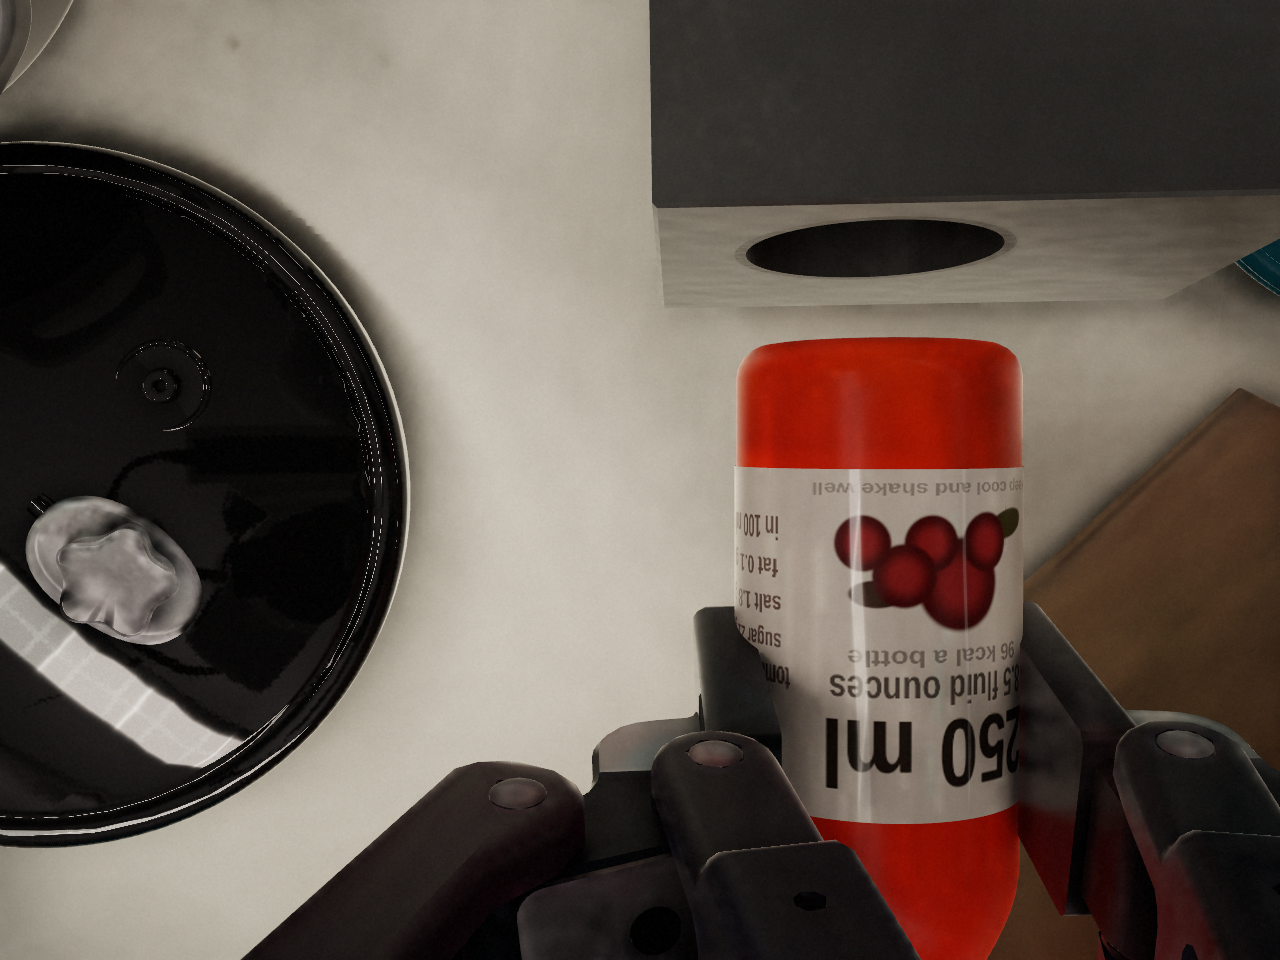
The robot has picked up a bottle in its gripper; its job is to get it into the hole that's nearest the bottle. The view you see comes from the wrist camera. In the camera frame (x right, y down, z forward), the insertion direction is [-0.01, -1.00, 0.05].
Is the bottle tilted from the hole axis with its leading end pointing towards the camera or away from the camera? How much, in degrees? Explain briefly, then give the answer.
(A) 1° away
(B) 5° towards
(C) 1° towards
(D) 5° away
If it were straight, the bottle would be seen about 81° from end-on
It's seen about 86° from end-on
Its rear end leans 86 - 81 = 5° away from the camera, so its leading end points towards the camera
Final answer: B

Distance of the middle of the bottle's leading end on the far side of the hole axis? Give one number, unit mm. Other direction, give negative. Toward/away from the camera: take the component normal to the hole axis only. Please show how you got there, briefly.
Leading end at [877, 344], hole at [873, 251]
Gap along the axis ≈ 16.3 mm
Pushed straight in, it lands at [874, 210]
Its miss has a component of 40.4 px towards the camera
Scale that way ≈ 1.82 px/mm
Offset = 40.4 / 1.82 = 22.2 mm
Final answer: -22.2

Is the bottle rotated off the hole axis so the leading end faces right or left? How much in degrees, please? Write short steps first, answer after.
Leading end at [877, 344]
50 mm back along its center line: [875, 758]
If it were straight, that would be at [886, 765]
The difference has a component of 11.1 px left
At about 8.51 px/mm, that's 11.1 / 8.51 = 1.3 mm
Its rear end leans asin(1.3 / 50) = 1° that way, so its leading end points right
Final answer: right, 1°

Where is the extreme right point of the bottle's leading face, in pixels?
[1014, 342]

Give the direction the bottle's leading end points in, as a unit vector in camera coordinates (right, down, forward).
[0.00, -1.00, -0.03]

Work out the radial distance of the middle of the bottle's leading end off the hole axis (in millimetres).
22.3 mm
